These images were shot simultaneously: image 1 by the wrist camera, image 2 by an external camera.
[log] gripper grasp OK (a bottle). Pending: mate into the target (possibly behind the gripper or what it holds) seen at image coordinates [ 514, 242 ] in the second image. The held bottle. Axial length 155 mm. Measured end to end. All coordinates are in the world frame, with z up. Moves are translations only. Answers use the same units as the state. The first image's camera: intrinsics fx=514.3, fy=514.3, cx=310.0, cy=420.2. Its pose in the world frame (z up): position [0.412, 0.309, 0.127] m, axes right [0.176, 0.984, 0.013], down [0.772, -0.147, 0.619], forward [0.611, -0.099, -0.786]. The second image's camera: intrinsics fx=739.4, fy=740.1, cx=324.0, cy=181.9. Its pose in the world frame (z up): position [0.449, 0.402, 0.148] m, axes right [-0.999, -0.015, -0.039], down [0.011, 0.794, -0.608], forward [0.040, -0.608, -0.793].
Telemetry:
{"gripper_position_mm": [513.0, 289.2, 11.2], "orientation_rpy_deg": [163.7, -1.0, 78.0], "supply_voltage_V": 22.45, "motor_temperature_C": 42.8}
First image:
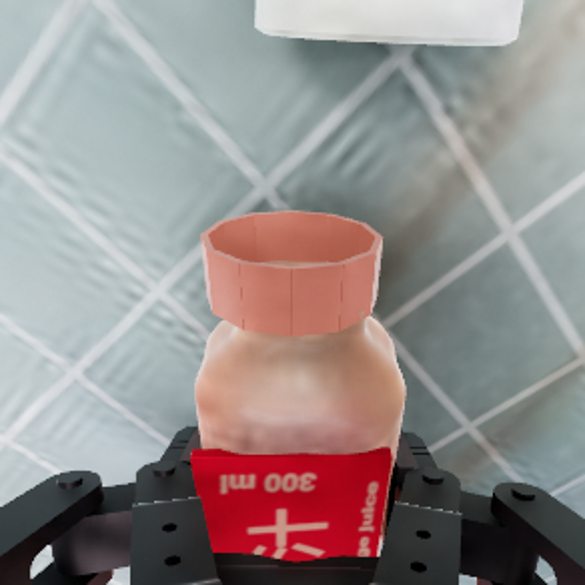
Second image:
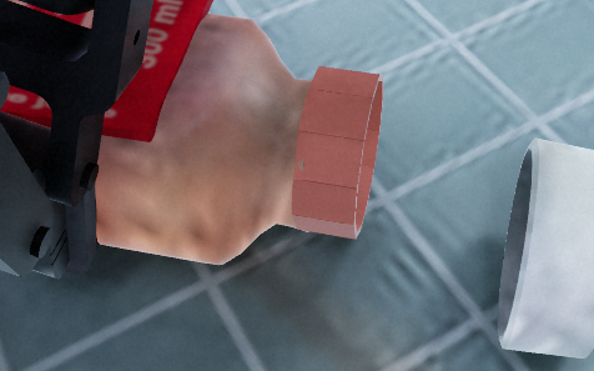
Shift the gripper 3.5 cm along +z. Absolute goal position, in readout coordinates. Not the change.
[513.0, 289.2, 46.2]
